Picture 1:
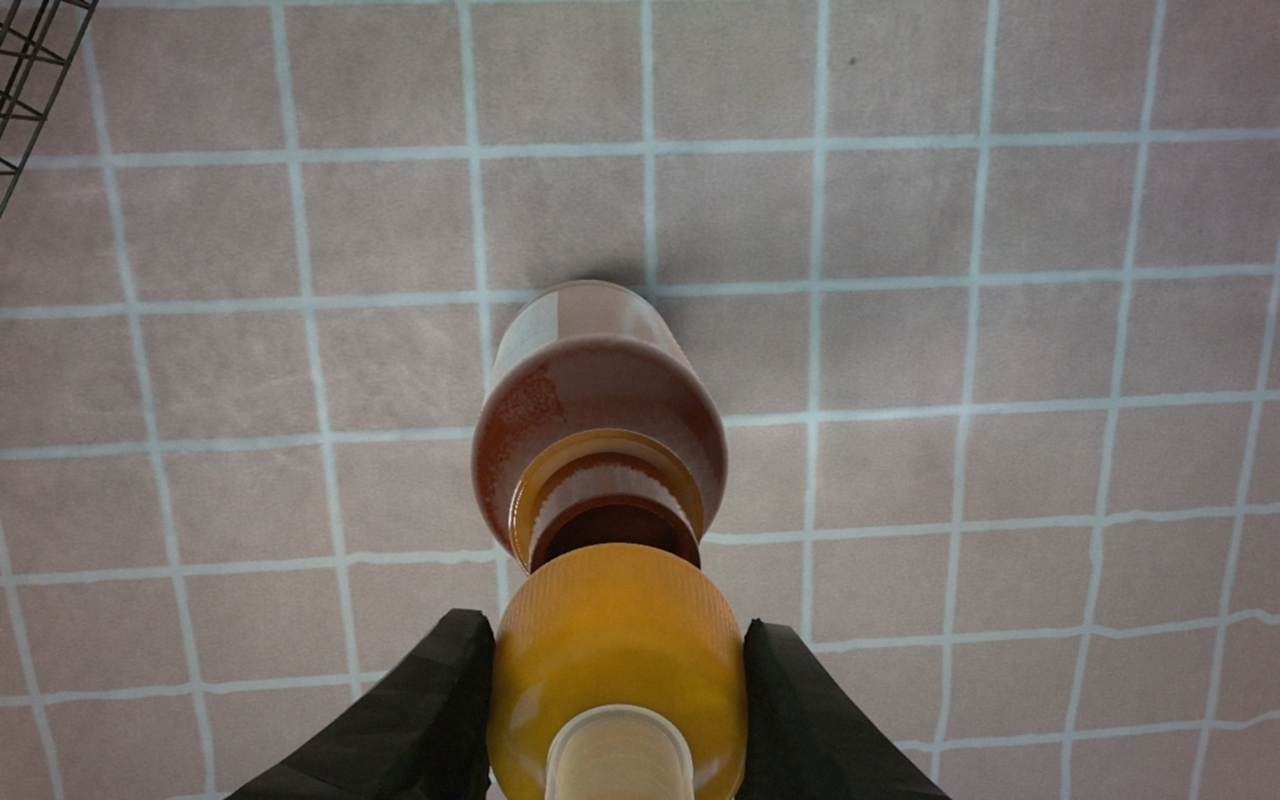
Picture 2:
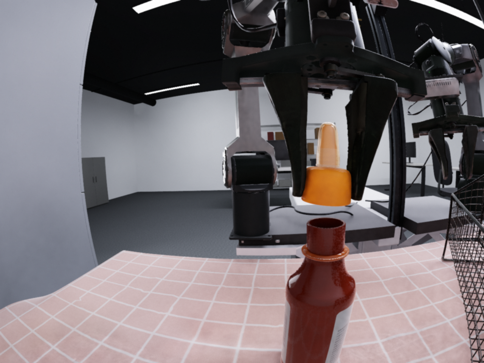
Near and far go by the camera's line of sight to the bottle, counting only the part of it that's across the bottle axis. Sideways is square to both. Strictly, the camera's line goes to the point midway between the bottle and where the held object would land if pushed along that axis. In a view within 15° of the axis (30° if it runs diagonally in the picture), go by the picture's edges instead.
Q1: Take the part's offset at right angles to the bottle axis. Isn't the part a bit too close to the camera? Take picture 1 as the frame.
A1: No

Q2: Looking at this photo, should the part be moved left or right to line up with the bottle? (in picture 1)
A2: It should be moved right.

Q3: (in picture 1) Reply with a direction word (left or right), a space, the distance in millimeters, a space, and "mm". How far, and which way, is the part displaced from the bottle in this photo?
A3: left 1 mm

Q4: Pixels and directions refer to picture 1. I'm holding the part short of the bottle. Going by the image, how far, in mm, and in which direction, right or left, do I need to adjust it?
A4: 1 mm, right

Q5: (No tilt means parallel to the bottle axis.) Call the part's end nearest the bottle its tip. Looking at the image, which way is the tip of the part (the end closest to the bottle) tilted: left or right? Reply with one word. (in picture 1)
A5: right

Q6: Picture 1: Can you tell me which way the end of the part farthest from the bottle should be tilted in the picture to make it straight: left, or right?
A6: Right
